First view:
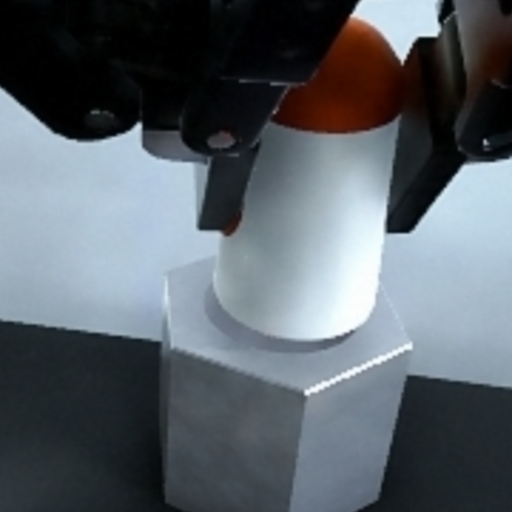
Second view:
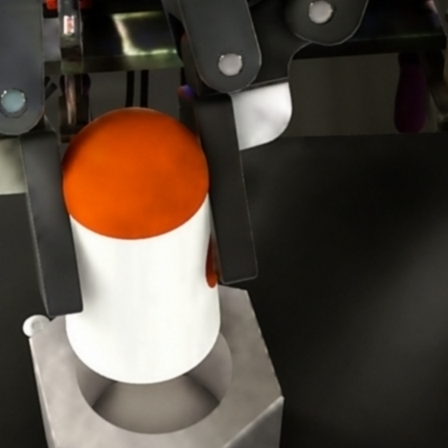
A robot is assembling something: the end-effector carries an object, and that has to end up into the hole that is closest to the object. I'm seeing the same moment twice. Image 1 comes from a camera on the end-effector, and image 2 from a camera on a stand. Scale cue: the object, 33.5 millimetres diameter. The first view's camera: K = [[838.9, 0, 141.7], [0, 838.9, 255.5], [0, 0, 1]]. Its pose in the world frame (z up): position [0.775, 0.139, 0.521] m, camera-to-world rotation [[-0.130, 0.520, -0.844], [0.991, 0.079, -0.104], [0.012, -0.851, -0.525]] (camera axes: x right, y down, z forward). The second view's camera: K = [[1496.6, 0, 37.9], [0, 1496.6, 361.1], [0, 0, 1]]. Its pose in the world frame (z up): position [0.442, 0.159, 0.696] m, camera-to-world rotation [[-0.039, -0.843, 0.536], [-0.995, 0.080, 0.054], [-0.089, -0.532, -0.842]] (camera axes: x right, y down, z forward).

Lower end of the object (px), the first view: (292, 290)
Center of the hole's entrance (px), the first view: (280, 305)
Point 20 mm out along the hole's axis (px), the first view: (290, 227)
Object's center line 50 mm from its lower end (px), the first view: (324, 67)
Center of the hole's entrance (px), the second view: (153, 366)
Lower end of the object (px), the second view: (143, 323)
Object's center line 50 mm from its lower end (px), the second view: (133, 164)
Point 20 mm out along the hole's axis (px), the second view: (151, 316)
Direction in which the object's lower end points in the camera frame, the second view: [0.10, 0.59, 0.80]
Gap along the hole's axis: 8.3 mm
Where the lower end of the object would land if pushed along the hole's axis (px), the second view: (144, 343)
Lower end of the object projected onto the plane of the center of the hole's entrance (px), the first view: (288, 321)

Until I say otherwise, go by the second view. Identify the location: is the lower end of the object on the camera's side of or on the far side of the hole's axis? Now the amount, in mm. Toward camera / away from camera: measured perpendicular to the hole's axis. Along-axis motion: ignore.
Far side, 6.0 mm

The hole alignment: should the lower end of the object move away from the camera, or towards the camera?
Towards

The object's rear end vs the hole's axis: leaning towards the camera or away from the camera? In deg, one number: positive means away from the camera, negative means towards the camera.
4

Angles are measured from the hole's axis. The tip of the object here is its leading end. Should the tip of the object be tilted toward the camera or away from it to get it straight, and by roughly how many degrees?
Away from the camera, 4°

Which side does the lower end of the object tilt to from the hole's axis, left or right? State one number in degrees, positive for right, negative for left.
0
